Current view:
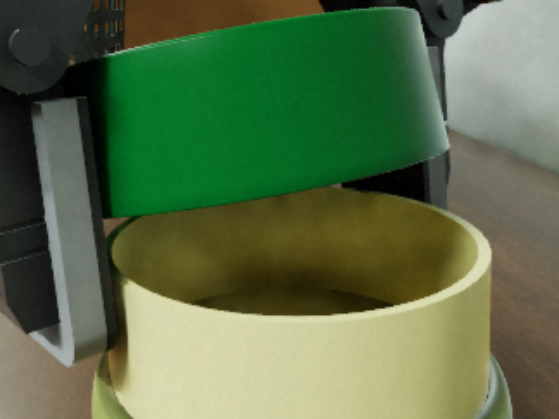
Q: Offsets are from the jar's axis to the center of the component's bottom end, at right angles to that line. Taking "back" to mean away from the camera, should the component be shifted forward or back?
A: forward

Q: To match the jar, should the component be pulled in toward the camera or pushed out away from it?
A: Pulled in

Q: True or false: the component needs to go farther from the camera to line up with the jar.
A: False

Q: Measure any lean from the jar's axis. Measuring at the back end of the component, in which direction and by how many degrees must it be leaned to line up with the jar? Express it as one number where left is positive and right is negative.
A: -8°

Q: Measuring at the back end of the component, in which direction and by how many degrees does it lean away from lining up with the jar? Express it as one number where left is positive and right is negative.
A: +8°

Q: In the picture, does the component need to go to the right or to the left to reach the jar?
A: It needs to go to the right.

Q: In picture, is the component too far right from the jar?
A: No

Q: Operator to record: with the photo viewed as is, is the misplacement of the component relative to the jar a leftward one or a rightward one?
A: Leftward

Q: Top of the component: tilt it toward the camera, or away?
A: Toward
